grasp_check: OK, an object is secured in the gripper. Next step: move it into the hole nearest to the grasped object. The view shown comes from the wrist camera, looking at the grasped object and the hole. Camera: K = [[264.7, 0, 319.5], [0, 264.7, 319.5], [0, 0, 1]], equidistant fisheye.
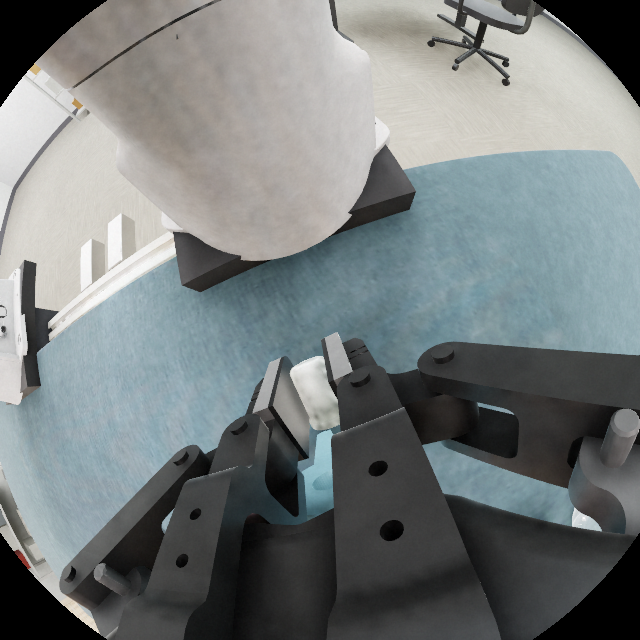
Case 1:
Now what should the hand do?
Swing the object's rear end 10.4 degrees to the far side, pivoting on its leading end. Shift the object 9.6 mm left and 3.1 mm to the far side. Then slide it straight in.

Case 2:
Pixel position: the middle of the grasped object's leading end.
(332, 418)

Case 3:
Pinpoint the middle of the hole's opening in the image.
(332, 477)

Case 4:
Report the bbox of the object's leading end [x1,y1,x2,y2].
[312, 406, 352, 430]

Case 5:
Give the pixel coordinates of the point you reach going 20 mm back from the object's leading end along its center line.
(309, 370)

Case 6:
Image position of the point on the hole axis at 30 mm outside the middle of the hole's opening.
(301, 411)

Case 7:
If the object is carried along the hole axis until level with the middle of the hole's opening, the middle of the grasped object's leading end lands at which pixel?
(356, 470)

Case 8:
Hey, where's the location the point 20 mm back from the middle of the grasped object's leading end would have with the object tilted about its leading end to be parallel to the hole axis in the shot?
(310, 369)

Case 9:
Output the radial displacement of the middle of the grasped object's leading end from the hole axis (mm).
10.1 mm

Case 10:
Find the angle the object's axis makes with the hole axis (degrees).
10.5 degrees
